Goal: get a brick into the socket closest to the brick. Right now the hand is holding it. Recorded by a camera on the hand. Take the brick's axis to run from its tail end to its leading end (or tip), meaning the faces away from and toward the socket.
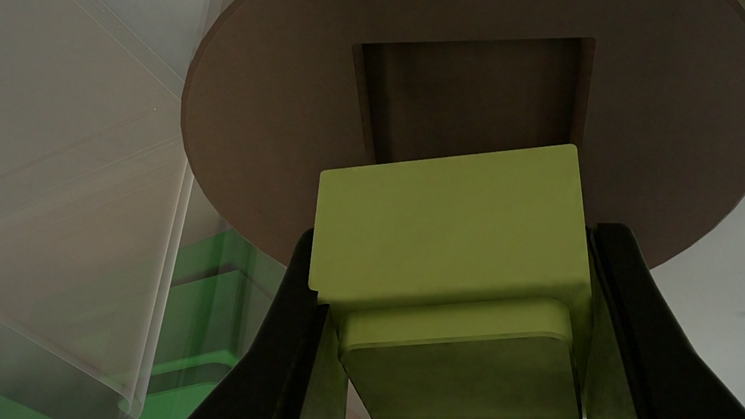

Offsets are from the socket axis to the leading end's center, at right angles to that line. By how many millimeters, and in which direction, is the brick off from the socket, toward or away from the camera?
0.7 mm away from the camera
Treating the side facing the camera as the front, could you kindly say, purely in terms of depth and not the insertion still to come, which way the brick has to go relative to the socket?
Toward the front
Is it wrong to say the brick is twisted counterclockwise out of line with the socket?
No
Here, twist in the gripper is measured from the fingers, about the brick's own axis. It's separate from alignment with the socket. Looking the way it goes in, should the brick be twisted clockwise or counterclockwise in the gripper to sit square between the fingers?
It should be twisted clockwise in the gripper.
